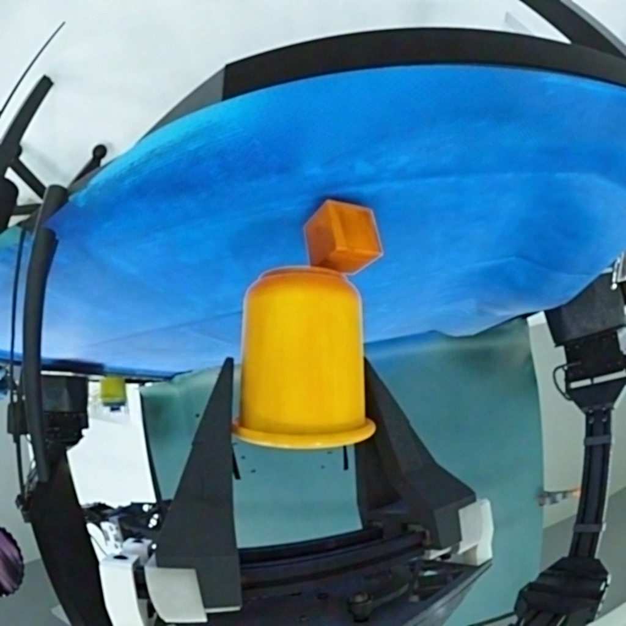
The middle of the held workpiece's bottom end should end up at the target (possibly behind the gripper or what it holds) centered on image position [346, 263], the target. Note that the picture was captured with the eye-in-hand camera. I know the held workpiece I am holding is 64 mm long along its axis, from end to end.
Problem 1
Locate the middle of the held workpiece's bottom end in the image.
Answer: (303, 280)
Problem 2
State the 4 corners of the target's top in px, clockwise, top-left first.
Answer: (309, 272), (336, 248), (384, 254), (353, 275)
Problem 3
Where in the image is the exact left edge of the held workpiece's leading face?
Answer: (260, 281)
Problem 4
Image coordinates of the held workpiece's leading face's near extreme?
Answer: (296, 266)
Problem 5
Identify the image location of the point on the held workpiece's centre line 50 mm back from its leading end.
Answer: (301, 398)
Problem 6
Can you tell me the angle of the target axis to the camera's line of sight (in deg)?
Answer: 68°
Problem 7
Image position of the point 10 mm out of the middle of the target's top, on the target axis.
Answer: (350, 283)
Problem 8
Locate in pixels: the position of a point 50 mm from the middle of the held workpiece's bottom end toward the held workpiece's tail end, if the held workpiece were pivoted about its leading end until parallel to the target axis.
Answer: (320, 397)
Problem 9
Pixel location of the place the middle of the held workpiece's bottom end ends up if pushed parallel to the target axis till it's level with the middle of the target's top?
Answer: (300, 265)
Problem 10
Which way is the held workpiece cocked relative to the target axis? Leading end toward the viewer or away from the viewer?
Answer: Toward
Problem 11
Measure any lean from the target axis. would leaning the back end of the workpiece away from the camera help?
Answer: no
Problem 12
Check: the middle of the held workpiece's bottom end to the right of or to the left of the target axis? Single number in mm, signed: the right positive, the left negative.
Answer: -20.2
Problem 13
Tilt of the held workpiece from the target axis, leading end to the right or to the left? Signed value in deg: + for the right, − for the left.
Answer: 9
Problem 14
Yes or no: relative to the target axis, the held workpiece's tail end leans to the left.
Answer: Yes
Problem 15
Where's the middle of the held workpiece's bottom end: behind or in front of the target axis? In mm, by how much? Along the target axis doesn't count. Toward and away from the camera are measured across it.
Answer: In front, 6.8 mm
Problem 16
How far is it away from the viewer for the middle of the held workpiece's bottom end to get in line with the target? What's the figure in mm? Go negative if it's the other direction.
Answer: 6.8
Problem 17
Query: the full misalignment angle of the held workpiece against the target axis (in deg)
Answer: 9°
